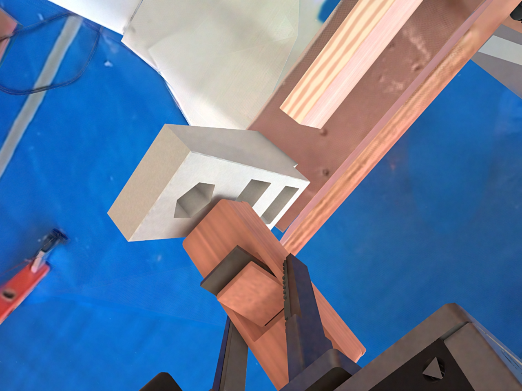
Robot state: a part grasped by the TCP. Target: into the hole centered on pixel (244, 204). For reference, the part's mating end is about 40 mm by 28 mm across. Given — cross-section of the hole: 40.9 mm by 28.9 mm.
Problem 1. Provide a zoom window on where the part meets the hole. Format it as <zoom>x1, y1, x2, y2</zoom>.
<zoom>50, 100, 340, 390</zoom>
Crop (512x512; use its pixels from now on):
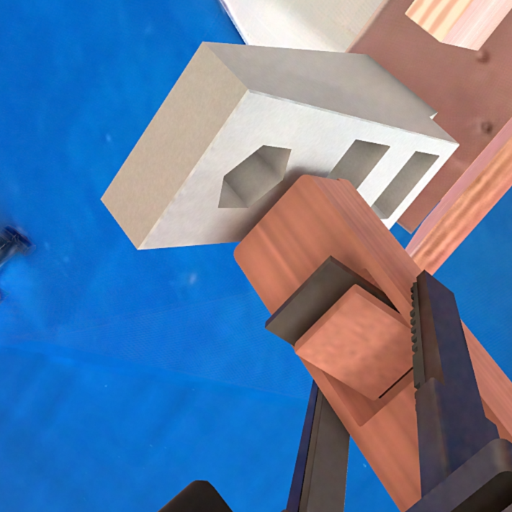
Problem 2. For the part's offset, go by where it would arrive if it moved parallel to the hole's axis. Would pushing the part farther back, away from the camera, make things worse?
No
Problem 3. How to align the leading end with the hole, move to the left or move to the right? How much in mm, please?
right, 21.4 mm
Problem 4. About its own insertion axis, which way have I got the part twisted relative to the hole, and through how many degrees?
Clockwise, through 2.5 degrees.
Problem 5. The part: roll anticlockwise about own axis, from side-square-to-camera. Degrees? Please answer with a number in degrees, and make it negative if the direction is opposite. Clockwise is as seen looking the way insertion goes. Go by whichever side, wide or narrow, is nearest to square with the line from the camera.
+25.6
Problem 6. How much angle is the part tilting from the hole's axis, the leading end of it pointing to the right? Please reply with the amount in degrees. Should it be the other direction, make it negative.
+4.9
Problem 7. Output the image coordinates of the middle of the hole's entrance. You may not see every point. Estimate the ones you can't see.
(342, 183)
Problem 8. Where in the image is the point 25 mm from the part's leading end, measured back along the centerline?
(331, 269)
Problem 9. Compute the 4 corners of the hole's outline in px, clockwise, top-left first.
(355, 139), (391, 146), (331, 221), (291, 223)
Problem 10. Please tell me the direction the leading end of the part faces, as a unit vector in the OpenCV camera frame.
[-0.59, -0.70, 0.40]
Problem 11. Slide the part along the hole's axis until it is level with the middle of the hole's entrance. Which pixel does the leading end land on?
(284, 206)
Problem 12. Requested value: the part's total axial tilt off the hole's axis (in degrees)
5.0 degrees
